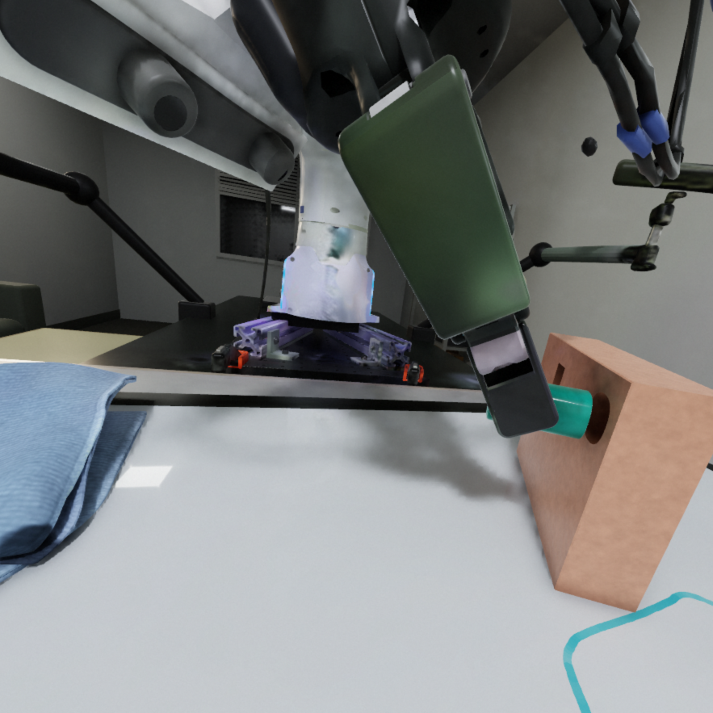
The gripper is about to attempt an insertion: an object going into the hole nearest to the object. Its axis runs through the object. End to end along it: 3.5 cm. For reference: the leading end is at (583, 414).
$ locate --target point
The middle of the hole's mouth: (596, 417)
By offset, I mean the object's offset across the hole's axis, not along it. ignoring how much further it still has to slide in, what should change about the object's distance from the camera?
make it closer

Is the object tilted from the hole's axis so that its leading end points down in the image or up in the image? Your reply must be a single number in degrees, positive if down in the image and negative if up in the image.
0

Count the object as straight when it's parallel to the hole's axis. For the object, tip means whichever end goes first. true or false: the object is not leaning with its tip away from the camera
true

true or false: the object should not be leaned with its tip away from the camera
false
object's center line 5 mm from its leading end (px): (569, 411)
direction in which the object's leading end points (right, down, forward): [0.95, 0.20, -0.26]
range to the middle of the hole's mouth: 15.3 cm
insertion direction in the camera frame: [0.97, 0.19, -0.18]
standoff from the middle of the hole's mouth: 4 mm
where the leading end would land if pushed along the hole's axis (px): (594, 416)
